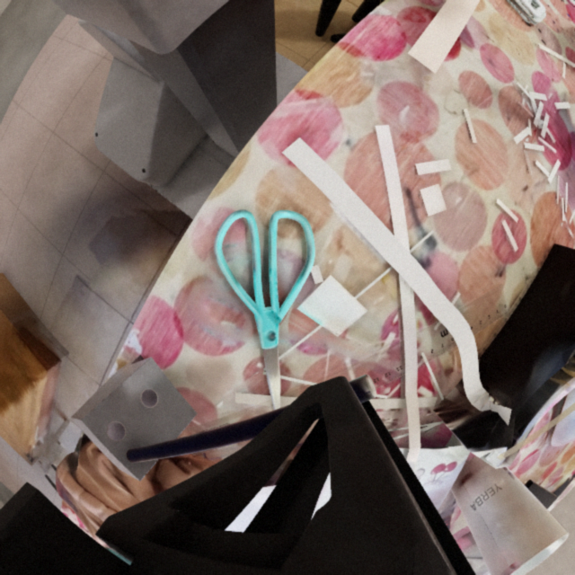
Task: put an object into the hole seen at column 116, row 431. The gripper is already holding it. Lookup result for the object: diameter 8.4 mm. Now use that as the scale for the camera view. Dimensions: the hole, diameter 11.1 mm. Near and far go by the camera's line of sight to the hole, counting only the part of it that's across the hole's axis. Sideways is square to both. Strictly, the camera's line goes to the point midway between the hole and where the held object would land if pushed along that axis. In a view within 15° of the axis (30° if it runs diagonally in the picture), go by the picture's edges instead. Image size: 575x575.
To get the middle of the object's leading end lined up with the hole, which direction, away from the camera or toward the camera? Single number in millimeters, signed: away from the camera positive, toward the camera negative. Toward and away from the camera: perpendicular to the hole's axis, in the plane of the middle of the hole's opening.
-11.3

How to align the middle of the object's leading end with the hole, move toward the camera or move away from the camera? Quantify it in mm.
11.3 mm toward

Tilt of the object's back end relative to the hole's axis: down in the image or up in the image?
Up

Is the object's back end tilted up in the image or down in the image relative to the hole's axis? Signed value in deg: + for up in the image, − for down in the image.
16

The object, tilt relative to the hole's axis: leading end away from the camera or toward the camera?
Toward

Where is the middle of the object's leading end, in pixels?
(132, 455)

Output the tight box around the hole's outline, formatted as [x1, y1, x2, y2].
[107, 422, 125, 440]

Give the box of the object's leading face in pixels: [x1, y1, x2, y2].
[125, 448, 138, 462]

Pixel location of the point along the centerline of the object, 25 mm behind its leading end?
(156, 451)

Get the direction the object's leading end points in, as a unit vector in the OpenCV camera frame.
[-0.84, 0.46, 0.30]

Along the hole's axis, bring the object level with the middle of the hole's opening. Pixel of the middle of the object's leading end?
(129, 454)

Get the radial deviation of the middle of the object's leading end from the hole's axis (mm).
15.7
